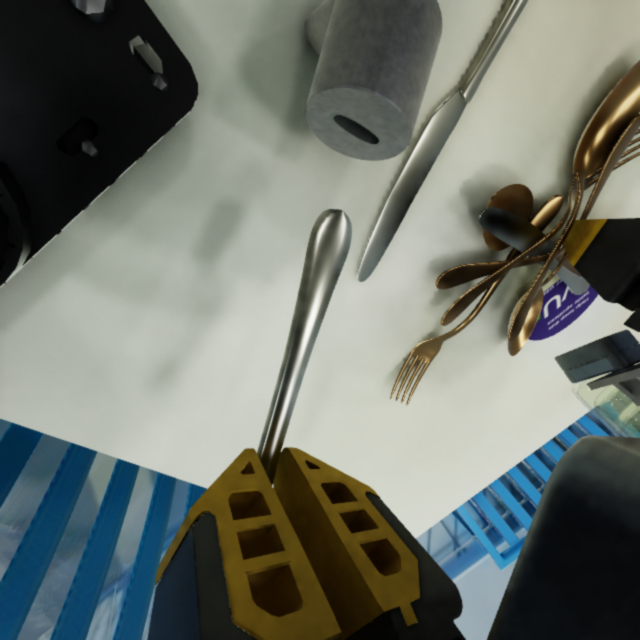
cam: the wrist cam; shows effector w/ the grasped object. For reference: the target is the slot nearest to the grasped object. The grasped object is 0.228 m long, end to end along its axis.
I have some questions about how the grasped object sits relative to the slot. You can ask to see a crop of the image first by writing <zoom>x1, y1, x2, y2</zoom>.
<zoom>190, 60, 480, 350</zoom>
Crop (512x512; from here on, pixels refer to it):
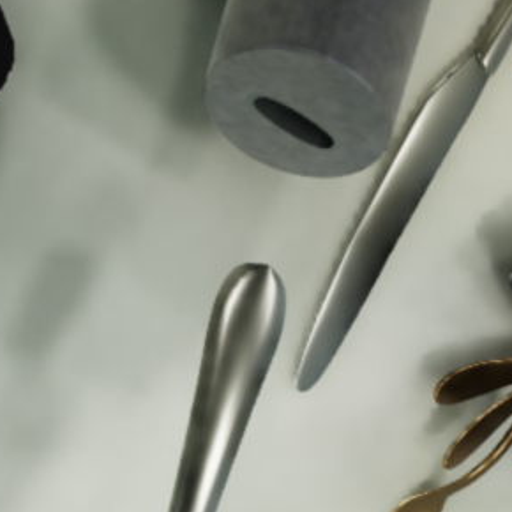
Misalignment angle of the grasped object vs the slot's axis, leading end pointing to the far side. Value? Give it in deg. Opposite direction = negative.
1
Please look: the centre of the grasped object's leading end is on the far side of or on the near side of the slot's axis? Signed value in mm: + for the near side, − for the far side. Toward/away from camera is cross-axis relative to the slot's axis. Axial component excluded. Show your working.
Leading end at x=263, y=266, slot at x=294, y=124
Gap along the axis ≈ 28.0 mm
Pushed straight in, it lands at x=300, y=138
Its miss has a component of 12.3 px to the far side
Scale that way ≈ 2.87 px/mm
Offset = 12.3 / 2.87 = 4.3 mm
Final answer: -4.3
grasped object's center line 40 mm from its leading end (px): x=213, y=445
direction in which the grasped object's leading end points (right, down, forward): [0.27, -0.96, -0.02]
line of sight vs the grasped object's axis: 71°
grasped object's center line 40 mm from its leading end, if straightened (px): x=212, y=444
